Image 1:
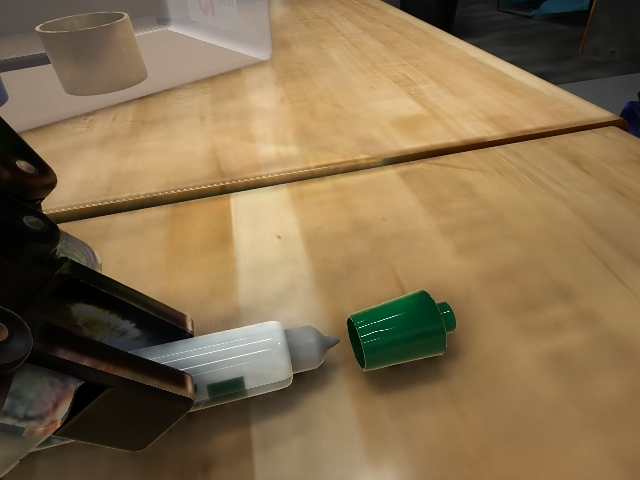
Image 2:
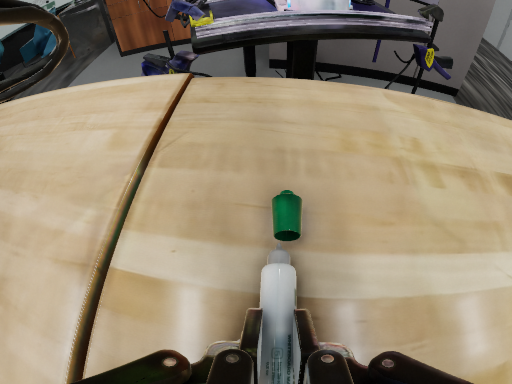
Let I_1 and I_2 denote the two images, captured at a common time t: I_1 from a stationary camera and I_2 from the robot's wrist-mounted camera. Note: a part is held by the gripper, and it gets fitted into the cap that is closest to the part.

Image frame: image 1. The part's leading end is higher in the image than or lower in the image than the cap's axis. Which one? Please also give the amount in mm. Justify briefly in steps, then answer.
Leading end at [339, 339], cap at [355, 342]
Gap along the axis ≈ 3.3 mm
Pushed straight in, it lands at [350, 336]
Its miss has a component of 7.7 px toward the top of the picture
Scale that way ≈ 3.8 px/mm
Offset = 7.7 / 3.8 = 2.0 mm
=> 2.0 mm higher
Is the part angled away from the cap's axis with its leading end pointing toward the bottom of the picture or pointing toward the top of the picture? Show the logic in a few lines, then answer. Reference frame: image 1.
Leading end at [339, 339]
30 mm back along its center line: [229, 365]
If it were straight, that would be at [231, 370]
The difference has a component of 5.7 px toward the top of the picture
At about 3.94 px/mm, that's 5.7 / 3.94 = 1.4 mm
Its tail end leans asin(1.4 / 30) = 3° that way, so its leading end points toward the bottom of the picture
=> Down
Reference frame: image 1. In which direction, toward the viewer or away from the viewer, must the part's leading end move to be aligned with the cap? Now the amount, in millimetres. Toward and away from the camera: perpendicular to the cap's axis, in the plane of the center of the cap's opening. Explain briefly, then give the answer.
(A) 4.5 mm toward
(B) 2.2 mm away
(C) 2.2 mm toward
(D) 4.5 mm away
Image 1: leading end at [339, 339], cap at [355, 342]
Image 2: leading end at [279, 243], cap at [287, 235]
Let g be the gap along the axis, d the offset away from image 1's camera, and s the offset downward in image 1
s ≈ -2.0 mm
In image 1 it looks 4.1 mm out along the axis: 0.98 g + 0.19 d = 4.1
In image 2 it looks -4.4 mm across the axis (right is positive): -0.64 d + 0.77 s = -4.4
Solving: g = 3.3 mm, d = 4.5 mm
=> A
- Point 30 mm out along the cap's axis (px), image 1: [244, 375]
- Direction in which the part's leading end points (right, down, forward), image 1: [0.96, -0.16, 0.23]
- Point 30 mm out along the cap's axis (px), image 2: [286, 290]
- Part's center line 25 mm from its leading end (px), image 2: [278, 287]
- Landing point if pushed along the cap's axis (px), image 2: [279, 237]
